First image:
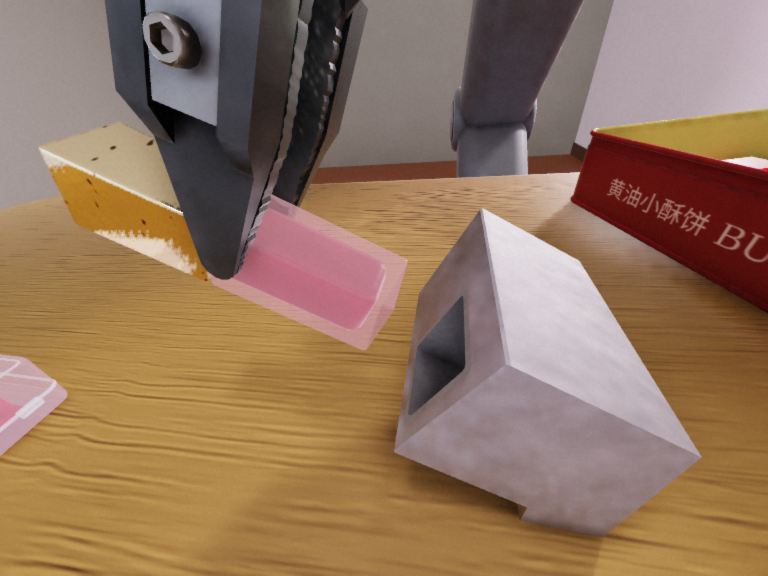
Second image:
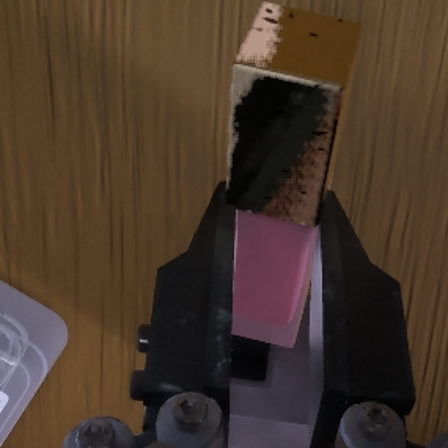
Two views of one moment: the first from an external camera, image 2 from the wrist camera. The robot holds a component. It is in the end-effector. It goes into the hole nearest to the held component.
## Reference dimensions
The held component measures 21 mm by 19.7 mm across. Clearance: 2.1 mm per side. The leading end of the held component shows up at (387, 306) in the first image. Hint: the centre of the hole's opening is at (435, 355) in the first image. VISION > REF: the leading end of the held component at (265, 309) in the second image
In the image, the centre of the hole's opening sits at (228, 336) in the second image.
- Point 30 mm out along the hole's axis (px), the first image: (329, 305)
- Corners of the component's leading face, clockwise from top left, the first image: (409, 259), (394, 311), (365, 353), (382, 303)
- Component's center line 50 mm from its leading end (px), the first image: (214, 226)
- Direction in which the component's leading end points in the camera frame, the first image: [0.90, 0.42, 0.10]
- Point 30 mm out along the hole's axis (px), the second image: (231, 272)
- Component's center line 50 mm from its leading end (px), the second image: (283, 170)
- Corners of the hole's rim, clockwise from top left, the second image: (194, 294), (276, 306), (264, 382), (176, 369)
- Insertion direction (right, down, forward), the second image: [-0.11, 0.60, 0.80]
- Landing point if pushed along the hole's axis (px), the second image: (261, 340)
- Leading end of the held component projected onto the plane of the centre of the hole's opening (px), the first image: (437, 330)
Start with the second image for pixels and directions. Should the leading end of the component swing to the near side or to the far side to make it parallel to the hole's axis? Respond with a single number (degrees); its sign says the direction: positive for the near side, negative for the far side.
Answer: -1.4
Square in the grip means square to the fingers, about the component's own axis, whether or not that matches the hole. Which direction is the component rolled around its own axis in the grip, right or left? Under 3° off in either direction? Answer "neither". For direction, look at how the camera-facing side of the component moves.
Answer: Left
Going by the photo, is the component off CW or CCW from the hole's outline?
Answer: It's off 6.3° CW.
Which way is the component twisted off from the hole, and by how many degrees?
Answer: Clockwise, 6.3°
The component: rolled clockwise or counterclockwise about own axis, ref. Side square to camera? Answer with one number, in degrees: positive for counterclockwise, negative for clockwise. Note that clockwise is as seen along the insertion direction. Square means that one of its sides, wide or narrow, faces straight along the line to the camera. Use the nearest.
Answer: -7.3
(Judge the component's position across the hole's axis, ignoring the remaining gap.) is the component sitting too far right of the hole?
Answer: yes
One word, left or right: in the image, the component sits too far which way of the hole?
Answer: right
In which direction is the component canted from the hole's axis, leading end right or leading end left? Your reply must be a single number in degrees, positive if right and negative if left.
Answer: -0.5
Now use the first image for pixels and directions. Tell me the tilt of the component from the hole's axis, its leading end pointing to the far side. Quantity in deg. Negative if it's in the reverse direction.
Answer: -1.3
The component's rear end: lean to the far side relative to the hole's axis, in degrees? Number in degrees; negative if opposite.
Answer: +1.3
